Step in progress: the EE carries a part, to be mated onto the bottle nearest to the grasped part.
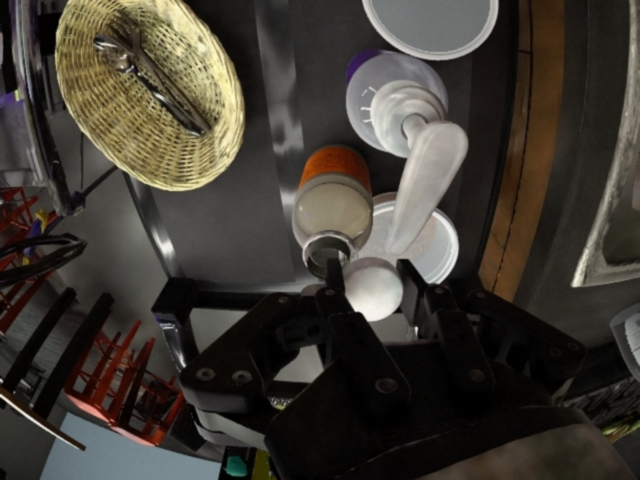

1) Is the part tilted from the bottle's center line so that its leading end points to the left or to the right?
Left

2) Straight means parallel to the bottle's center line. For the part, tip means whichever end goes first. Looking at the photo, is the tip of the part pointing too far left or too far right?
It's pointing too far left.

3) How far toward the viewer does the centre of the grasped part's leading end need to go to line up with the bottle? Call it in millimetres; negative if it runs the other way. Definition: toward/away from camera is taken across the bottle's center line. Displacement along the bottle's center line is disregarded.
-5.9

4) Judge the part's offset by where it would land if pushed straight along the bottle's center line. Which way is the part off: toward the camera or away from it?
Toward the camera, 5.9 mm.

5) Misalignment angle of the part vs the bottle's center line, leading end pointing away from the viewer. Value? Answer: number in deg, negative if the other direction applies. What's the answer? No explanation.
13

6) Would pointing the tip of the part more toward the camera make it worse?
No

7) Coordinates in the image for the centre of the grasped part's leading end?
(369, 286)

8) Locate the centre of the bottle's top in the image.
(330, 257)

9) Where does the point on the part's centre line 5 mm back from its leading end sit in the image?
(370, 291)

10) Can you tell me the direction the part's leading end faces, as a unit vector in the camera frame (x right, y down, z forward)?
[0.02, -0.40, 0.92]

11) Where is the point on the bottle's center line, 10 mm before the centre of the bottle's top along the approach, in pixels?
(329, 268)

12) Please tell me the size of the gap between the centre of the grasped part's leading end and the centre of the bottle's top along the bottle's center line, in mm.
30.6 mm

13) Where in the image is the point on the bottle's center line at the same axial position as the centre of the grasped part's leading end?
(327, 292)

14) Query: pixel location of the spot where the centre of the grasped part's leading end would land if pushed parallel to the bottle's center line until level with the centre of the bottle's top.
(367, 250)
